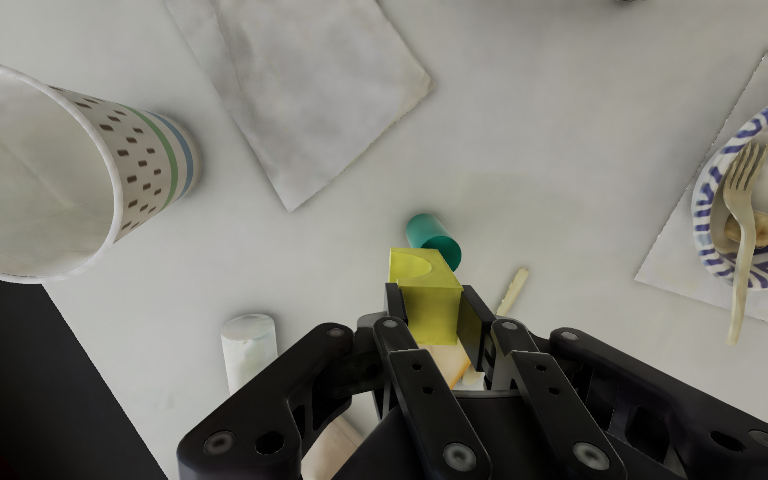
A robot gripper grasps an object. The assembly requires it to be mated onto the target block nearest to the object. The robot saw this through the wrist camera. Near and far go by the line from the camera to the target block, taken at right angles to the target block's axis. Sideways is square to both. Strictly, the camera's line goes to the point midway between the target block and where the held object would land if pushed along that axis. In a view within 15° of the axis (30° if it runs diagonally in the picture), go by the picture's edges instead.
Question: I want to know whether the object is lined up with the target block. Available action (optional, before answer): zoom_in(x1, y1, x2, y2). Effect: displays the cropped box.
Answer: zoom_in(310, 190, 500, 380)
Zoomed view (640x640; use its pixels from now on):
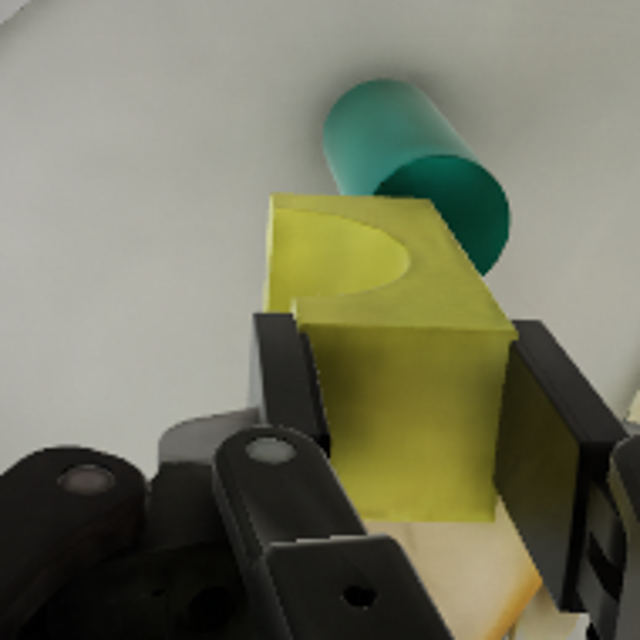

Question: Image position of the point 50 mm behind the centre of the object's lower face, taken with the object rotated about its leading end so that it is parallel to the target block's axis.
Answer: x=396, y=406

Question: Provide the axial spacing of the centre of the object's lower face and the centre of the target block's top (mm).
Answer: 3.6 mm

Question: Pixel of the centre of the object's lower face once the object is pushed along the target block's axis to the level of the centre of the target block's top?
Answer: x=341, y=263

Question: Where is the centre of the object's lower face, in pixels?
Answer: x=344, y=270

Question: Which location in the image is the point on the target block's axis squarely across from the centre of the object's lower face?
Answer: x=441, y=234

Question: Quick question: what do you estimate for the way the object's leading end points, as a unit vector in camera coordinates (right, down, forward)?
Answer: [-0.05, -0.27, 0.96]

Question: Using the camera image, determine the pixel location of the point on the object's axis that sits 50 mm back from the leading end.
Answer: x=387, y=393

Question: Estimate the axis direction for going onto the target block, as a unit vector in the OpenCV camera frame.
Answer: [-0.07, -0.31, 0.95]

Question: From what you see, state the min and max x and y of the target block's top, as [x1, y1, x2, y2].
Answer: [362, 155, 512, 297]

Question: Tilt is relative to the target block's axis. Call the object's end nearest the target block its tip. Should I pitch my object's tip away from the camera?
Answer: No.
